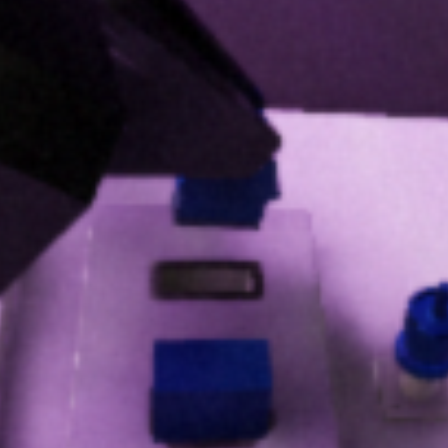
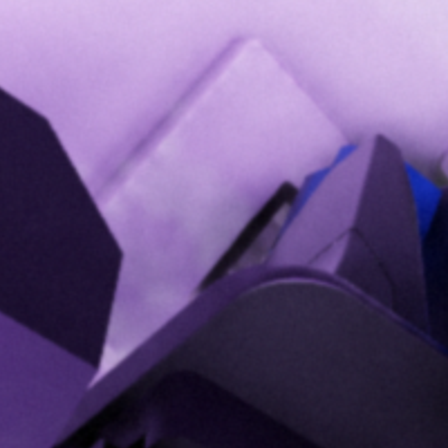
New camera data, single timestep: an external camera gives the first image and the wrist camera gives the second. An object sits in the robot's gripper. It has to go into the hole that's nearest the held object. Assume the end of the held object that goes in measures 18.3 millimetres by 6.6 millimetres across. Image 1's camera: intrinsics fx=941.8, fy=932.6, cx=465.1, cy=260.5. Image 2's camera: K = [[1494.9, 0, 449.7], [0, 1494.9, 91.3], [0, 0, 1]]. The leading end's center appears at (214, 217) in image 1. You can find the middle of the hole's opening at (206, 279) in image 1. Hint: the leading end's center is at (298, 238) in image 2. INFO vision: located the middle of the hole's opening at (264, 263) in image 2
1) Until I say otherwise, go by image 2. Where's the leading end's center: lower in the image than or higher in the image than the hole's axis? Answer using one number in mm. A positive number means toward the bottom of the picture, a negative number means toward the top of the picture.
-3.9

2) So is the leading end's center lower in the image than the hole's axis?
No

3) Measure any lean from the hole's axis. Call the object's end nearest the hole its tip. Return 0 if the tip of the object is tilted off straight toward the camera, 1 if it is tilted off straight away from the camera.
0

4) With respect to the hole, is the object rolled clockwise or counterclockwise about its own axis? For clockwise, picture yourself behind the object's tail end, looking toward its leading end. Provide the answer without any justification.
Counterclockwise

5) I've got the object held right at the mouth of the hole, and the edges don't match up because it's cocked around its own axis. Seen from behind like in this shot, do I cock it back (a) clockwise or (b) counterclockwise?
a

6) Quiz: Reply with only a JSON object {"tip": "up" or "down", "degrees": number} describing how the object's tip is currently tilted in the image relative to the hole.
{"tip": "down", "degrees": 11.0}

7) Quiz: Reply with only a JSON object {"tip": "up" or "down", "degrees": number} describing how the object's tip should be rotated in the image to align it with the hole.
{"tip": "up", "degrees": 11.0}

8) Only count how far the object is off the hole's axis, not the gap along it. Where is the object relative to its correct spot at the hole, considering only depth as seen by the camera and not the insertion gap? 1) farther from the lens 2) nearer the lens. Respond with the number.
2

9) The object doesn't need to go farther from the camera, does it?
Yes, it does.
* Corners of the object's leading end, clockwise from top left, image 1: (169, 205), (253, 210), (259, 230), (173, 225)
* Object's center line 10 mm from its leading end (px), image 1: (225, 181)
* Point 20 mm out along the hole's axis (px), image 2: (331, 267)
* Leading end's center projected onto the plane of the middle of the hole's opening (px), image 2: (251, 236)
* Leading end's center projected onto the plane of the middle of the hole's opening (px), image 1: (212, 265)

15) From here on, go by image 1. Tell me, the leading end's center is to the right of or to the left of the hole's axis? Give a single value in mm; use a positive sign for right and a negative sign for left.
1.2
